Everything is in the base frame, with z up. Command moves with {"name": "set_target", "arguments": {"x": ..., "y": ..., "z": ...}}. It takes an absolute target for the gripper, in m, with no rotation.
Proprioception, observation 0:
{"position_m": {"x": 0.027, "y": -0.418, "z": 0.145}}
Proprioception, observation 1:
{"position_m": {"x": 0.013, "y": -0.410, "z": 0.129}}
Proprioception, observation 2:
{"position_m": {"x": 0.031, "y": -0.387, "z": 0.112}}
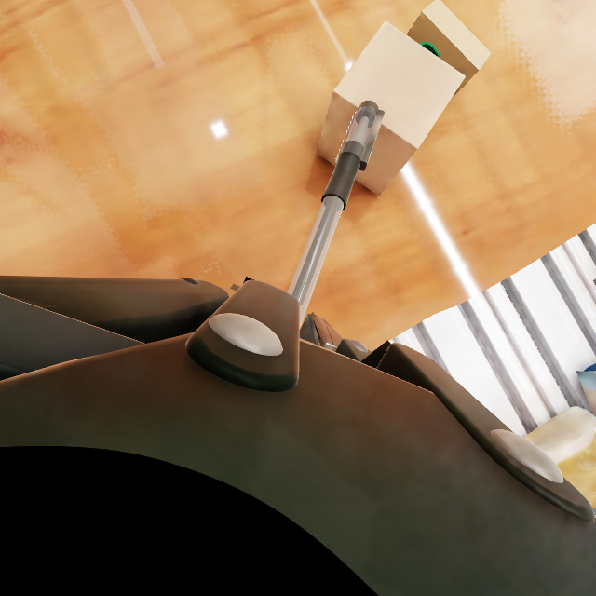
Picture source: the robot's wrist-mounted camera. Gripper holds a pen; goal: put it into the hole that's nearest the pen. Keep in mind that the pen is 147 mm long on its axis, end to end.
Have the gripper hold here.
{"name": "set_target", "arguments": {"x": 0.031, "y": -0.387, "z": 0.112}}
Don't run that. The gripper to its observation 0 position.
{"name": "set_target", "arguments": {"x": 0.027, "y": -0.418, "z": 0.145}}
